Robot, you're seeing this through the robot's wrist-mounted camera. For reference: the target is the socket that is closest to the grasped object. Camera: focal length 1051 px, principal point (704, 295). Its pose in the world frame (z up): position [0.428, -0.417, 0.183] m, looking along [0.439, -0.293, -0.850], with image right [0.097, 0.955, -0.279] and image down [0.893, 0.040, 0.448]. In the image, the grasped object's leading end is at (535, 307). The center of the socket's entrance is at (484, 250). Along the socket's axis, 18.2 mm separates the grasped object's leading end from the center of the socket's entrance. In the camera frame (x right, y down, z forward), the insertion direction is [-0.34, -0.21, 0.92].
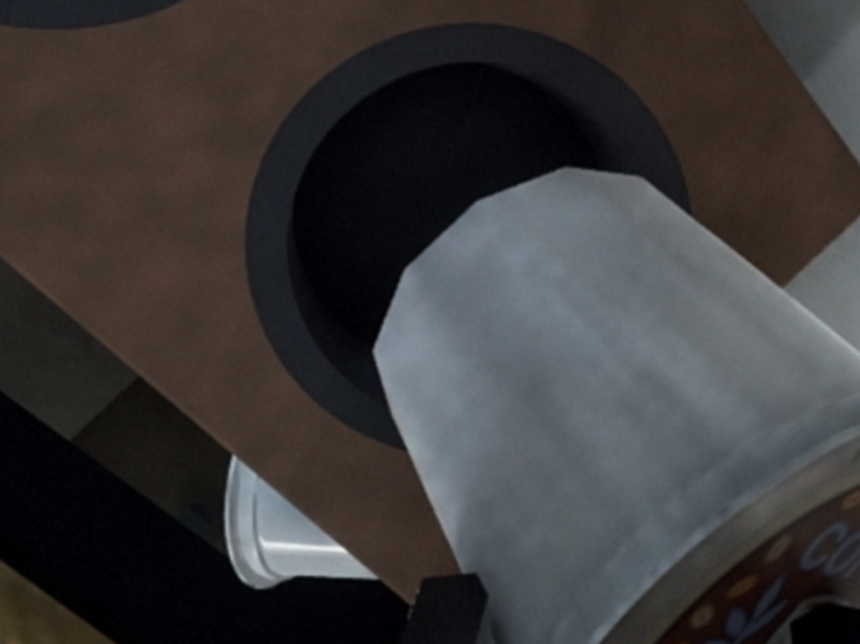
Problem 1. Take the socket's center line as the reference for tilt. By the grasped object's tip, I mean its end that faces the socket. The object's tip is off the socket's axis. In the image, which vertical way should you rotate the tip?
Down
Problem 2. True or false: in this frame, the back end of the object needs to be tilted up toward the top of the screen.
True
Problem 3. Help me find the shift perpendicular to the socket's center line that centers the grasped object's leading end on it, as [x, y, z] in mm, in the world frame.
[-3.7, -2.1, 0.8]
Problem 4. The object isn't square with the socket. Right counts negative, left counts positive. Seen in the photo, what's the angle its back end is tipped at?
-18°
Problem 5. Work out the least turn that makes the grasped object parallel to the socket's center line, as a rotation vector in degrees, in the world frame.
[13, -22, 20]
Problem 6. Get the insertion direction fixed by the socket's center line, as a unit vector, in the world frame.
[0.18, -0.60, -0.78]
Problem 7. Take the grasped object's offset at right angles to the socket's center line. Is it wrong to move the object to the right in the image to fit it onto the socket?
Yes
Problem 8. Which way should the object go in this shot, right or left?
It should go left.
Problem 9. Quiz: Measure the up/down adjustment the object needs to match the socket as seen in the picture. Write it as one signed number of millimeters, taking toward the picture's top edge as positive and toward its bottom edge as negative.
+3.4 mm
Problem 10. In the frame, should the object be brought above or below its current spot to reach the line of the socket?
Above
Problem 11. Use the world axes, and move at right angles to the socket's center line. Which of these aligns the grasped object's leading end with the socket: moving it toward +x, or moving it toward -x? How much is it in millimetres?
-x, 3.7 mm
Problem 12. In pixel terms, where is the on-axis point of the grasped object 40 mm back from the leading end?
(752, 582)
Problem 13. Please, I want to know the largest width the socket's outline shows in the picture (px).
374 px
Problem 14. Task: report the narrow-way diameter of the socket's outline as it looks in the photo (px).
362 px
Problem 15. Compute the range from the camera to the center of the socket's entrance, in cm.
13.3 cm
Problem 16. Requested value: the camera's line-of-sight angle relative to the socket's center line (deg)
13 degrees
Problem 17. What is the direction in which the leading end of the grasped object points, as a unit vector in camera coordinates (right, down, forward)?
[-0.57, -0.60, 0.57]
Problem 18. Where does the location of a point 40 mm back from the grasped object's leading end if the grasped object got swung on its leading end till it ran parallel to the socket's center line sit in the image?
(637, 427)
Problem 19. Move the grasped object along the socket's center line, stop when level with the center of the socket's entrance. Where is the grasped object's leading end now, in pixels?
(508, 275)
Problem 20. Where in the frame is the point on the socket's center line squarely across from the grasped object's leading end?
(509, 279)
